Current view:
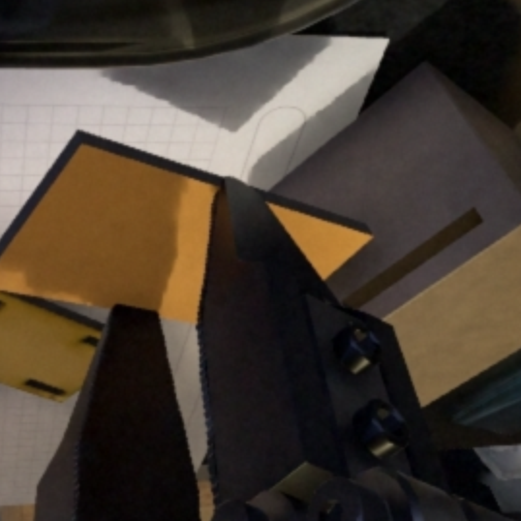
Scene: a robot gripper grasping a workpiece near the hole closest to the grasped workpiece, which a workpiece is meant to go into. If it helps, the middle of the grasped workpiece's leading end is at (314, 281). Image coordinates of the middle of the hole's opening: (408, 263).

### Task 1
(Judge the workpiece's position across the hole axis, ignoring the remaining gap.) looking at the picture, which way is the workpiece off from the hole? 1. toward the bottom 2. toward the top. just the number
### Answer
1
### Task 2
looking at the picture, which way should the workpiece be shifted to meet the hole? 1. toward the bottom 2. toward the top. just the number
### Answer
2
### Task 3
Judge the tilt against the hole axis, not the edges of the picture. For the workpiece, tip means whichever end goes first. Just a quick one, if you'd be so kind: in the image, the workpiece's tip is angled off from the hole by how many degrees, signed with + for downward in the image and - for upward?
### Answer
-9°
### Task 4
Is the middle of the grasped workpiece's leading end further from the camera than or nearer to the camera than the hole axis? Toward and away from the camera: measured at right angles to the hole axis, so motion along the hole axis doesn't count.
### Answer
further
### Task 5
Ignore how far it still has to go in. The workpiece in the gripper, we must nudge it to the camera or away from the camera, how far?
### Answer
To the camera, 6.9 mm.
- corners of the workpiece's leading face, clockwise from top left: (261, 323), (366, 223), (373, 236), (267, 335)
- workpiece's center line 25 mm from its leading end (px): (213, 256)
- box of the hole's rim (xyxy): [340, 206, 483, 316]
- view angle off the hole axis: 38°
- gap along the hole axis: 12.1 mm
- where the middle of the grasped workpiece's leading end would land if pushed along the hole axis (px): (354, 301)
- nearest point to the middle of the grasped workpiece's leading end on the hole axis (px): (369, 241)
